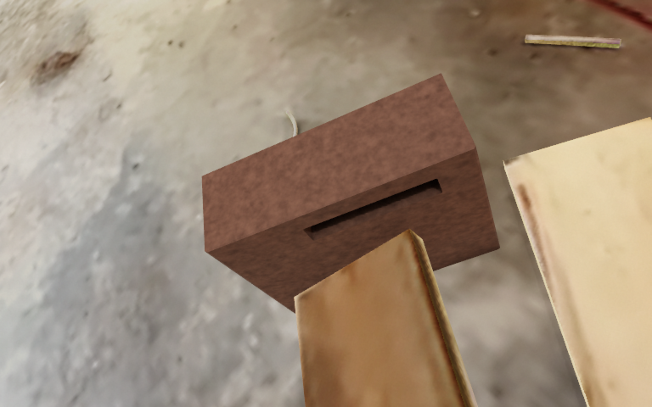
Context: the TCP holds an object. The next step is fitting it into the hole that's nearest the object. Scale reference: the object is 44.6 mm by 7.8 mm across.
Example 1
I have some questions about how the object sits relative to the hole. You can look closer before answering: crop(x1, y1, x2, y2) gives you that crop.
crop(200, 87, 520, 407)
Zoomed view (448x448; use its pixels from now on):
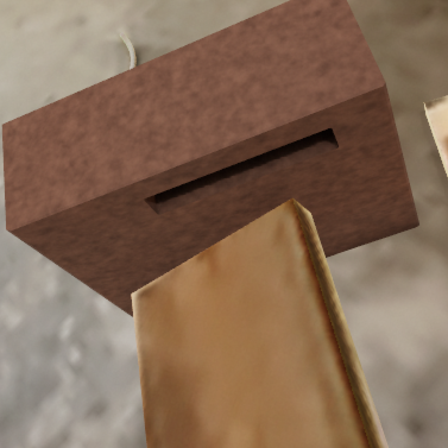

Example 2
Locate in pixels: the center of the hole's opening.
[240, 173]

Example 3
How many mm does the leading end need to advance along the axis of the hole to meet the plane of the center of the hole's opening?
17.5 mm

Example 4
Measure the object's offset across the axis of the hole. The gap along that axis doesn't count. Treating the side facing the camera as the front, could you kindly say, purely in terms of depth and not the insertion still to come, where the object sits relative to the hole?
Behind it

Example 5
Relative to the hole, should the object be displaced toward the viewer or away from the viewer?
Toward the viewer

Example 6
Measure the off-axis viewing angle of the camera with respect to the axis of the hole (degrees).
57.7 degrees

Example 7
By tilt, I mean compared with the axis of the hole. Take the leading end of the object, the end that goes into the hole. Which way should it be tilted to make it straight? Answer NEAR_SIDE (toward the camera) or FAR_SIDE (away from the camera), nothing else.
NEAR_SIDE

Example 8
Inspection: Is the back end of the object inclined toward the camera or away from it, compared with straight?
The back end is inclined 11.2° toward the camera.

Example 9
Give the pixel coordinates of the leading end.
[216, 253]

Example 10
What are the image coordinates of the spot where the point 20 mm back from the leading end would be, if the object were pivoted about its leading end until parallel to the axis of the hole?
[237, 340]

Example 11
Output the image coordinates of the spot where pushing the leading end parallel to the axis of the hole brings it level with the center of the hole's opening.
[200, 187]

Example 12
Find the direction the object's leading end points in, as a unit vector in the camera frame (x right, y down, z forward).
[-0.12, -0.69, 0.71]

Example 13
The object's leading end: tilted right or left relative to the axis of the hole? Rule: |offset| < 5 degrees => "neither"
neither

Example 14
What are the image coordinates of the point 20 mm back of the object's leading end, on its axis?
[232, 332]

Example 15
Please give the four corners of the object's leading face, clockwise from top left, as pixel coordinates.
[129, 293], [290, 193], [310, 210], [152, 306]

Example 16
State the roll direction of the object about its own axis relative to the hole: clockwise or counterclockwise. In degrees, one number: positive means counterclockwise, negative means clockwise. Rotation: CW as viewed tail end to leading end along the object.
+16.2

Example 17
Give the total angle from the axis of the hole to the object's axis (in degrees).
11.3 degrees
